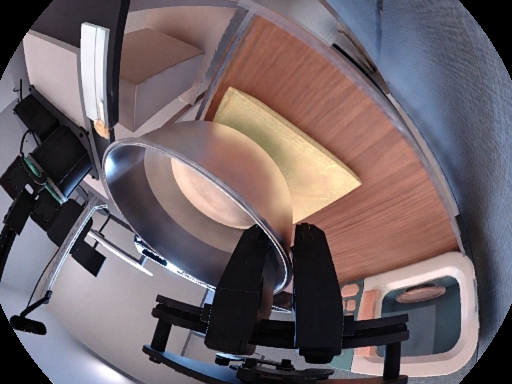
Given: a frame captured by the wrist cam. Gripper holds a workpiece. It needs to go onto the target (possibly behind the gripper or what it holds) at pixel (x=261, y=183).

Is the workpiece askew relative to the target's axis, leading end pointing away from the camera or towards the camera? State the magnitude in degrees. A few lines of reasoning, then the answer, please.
Leading end at (220, 185)
30 mm back along its center line: (197, 217)
If it were straight, that would be at (201, 222)
The difference has a component of 2.1 px towards the camera
At about 0.71 px/mm, that's 2.1 / 0.71 = 3.0 mm
Its back end leans asin(3.0 / 30) = 6° that way, so its leading end points away from the camera
=> 6° away
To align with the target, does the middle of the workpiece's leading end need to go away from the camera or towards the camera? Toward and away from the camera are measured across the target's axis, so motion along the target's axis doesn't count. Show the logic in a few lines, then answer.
Leading end at (220, 185), target at (261, 183)
Gap along the axis ≈ 20.1 mm
Pushed straight on, it lands at (231, 165)
Its miss has a component of 4.4 px towards the camera
Scale that way ≈ 0.89 px/mm
Offset = 4.4 / 0.89 = 4.9 mm
=> Away
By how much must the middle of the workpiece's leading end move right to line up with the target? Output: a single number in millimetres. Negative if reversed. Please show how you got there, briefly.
Leading end at (220, 185), target at (261, 183)
Gap along the axis ≈ 20.1 mm
Pushed straight on, it lands at (231, 165)
Its miss has a component of 35.1 px left
Scale that way ≈ 1.35 px/mm
Offset = 35.1 / 1.35 = 26.0 mm
=> 26.0
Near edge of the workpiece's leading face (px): (239, 133)
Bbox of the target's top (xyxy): [188, 88, 364, 233]
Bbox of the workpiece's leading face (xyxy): [170, 124, 283, 228]
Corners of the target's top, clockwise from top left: (231, 88), (364, 184), (277, 233), (188, 184)
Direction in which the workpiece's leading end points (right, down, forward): [0.35, -0.64, 0.69]
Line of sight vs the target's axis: 49°
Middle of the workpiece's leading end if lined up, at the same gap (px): (254, 204)
